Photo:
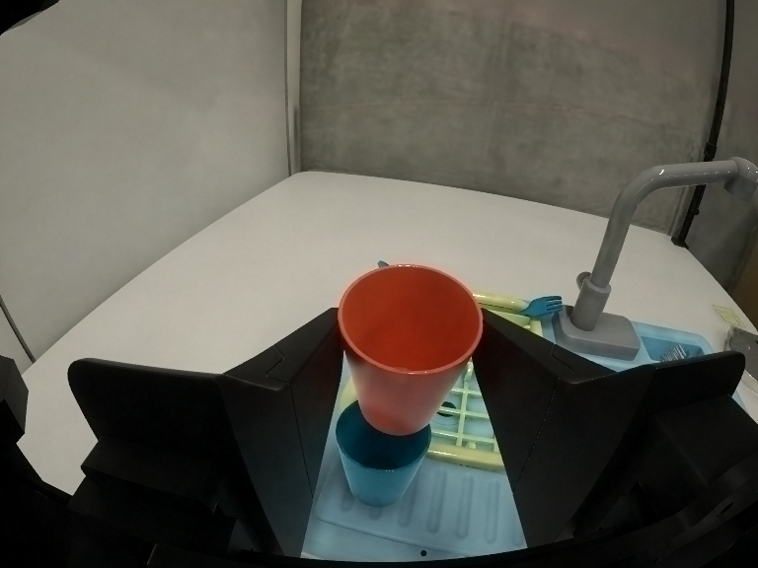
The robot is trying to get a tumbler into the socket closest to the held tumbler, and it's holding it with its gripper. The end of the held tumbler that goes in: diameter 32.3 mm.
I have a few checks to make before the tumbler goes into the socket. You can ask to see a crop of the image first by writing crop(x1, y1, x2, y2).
crop(280, 190, 630, 540)
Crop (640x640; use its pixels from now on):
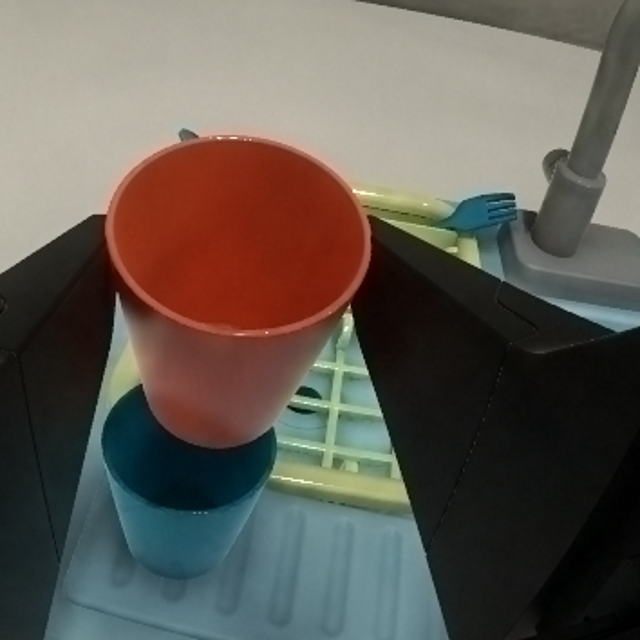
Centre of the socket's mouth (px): [189, 438]
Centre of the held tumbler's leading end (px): [216, 384]
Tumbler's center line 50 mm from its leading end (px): [238, 234]
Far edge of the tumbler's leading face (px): [222, 325]
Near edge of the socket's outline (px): [179, 510]
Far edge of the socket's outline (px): [197, 376]
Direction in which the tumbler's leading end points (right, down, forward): [-0.03, 0.72, 0.69]
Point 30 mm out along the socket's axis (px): [197, 356]
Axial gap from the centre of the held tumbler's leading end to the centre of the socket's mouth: 17.6 mm
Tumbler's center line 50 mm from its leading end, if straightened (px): [240, 194]
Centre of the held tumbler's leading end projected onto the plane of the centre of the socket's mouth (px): [210, 429]

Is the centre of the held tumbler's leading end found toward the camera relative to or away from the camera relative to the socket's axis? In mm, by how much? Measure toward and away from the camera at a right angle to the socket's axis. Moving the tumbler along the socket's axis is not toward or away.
Away, 3.2 mm

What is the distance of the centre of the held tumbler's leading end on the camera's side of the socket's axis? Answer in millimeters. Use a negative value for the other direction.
-3.2

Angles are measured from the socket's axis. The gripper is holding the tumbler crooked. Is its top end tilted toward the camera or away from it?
toward

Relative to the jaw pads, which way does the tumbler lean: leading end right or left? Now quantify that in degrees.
Left, 1°
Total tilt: 11°
